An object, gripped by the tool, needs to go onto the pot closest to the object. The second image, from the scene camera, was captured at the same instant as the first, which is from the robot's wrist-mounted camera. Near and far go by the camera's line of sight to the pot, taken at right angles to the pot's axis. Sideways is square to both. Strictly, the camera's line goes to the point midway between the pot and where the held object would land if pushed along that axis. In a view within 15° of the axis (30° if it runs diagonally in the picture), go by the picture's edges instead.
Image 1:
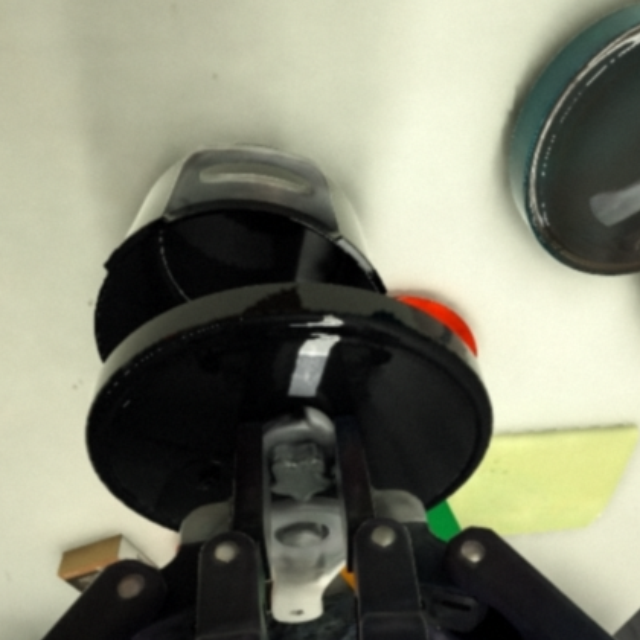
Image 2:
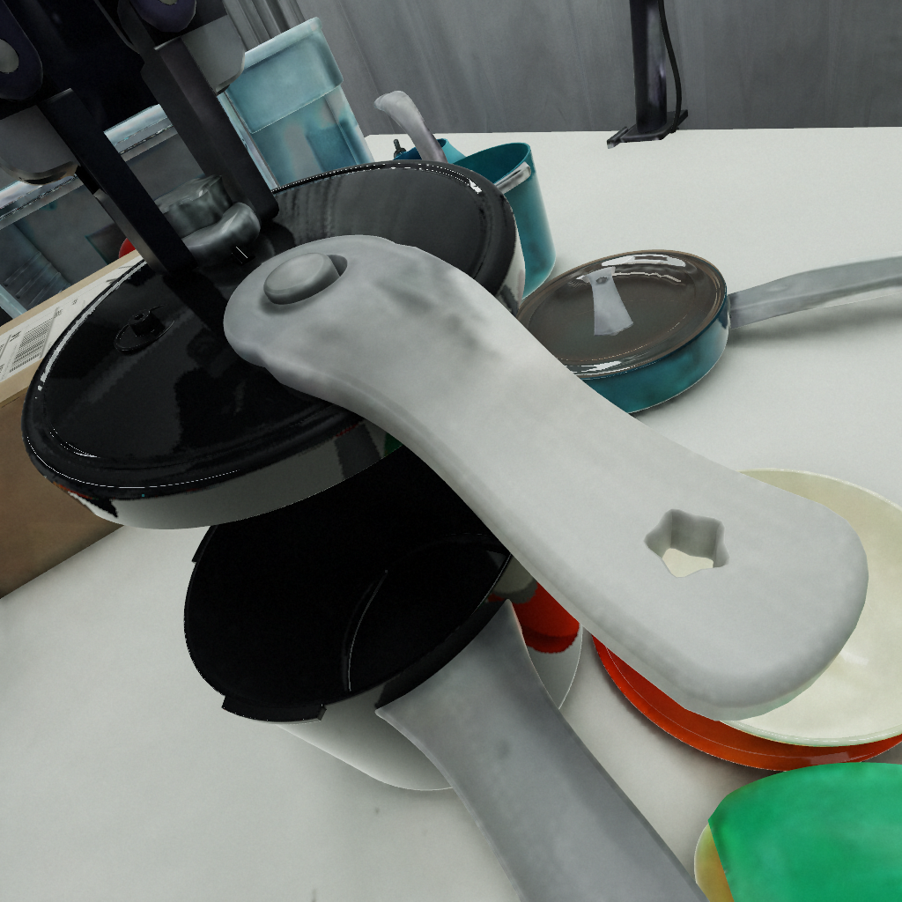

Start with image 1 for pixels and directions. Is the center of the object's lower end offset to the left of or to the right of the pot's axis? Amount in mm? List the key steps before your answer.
Leading end at (298, 430), pot at (248, 347)
Gap along the axis ≈ 54.8 mm
Pushed straight on, it lands at (293, 332)
Its miss has a component of 45.4 px to the right
Scale that way ≈ 2.58 px/mm
Offset = 45.4 / 2.58 = 17.6 mm
=> right, 17.6 mm
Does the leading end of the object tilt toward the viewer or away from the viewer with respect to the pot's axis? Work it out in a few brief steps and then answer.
If it were straight, the object would be seen about 44° from end-on
It's seen about 54° from end-on
Its tail end leans 54 - 44 = 10° away from the viewer, so its leading end points toward the viewer
=> toward
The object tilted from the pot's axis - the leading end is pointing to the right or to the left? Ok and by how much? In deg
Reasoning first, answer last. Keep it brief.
Leading end at (298, 430)
30 mm back along its center line: (301, 513)
If it were straight, that would be at (301, 504)
The difference has a component of 0.9 px to the right
At about 3.48 px/mm, that's 0.9 / 3.48 = 0.3 mm
Its tail end leans asin(0.3 / 30) = 1° that way, so its leading end points to the left
=> left, 1°
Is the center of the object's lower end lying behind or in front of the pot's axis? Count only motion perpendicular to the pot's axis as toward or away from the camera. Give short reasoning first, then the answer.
Image 1: leading end at (298, 430), pot at (248, 347)
Image 2: leading end at (286, 323), pot at (348, 513)
Let g be the gap along the axis, d the offset away from image 1's camera, and s the offset to the right in image 1
s ≈ 17.6 mm
In image 1 it looks 25.6 mm out along the axis: 0.6 g + 0.8 d - 0.05 s = 25.6
In image 2 it looks 48.3 mm out along the axis: 0.79 g - 0.61 d + 0.01 s = 48.3
Solving: g = 54.8 mm, d = -8.0 mm
=> in front
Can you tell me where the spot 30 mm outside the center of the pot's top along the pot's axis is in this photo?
(245, 397)
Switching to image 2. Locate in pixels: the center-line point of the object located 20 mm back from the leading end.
(242, 252)
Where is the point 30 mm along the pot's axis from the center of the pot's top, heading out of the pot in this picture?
(293, 444)
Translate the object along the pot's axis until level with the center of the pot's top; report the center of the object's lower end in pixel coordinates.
(383, 467)
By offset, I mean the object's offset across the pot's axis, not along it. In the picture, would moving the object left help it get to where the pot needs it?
Yes
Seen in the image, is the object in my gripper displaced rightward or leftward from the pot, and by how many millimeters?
Rightward, 16.8 mm
